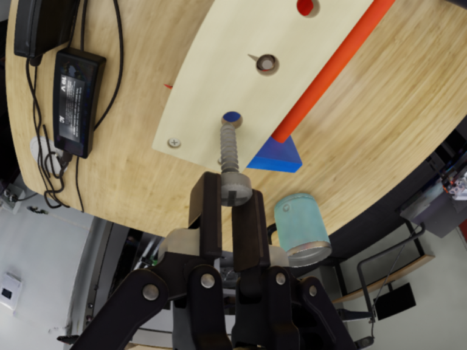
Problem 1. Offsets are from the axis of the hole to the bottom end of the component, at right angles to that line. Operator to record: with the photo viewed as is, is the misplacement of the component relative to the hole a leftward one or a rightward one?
Leftward
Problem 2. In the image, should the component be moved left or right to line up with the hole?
Right
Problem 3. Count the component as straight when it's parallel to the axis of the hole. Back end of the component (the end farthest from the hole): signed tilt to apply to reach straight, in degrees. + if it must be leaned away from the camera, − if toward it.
-10°
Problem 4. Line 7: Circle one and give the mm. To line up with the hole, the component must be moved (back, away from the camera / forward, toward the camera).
Forward, toward the camera, 1.5 mm
